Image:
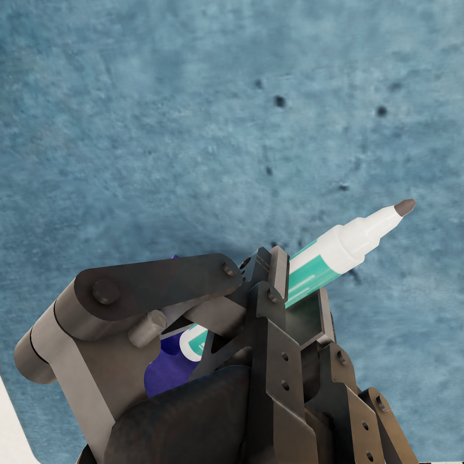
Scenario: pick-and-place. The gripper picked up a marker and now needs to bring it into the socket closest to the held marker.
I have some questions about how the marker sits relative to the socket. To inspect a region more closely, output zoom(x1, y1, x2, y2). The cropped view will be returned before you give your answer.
zoom(130, 300, 240, 410)
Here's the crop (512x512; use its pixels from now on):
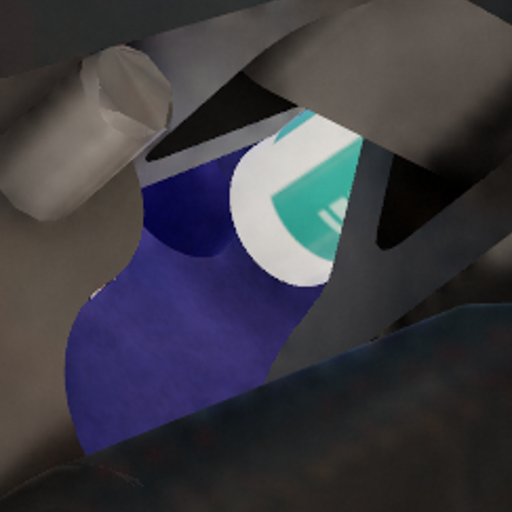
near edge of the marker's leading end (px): [245, 253]
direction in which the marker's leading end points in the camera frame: [-0.63, 0.54, 0.57]
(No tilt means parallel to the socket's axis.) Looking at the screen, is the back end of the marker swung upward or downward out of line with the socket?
downward
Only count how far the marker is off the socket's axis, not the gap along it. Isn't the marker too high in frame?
No
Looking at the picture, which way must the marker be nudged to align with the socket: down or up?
Up
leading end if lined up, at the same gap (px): [241, 129]
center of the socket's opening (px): [176, 187]
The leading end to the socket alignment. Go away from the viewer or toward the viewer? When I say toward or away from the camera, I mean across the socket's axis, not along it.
away
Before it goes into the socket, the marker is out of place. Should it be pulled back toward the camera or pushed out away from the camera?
Pushed out
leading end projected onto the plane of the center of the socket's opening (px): [224, 270]
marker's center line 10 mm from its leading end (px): [343, 179]
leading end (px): [291, 213]
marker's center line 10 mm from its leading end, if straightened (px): [349, 163]
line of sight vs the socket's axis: 54°
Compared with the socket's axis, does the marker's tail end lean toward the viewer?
yes
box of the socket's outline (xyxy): [112, 120, 237, 257]
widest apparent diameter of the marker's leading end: 153 px
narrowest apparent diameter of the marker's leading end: 115 px
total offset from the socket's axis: 11 mm
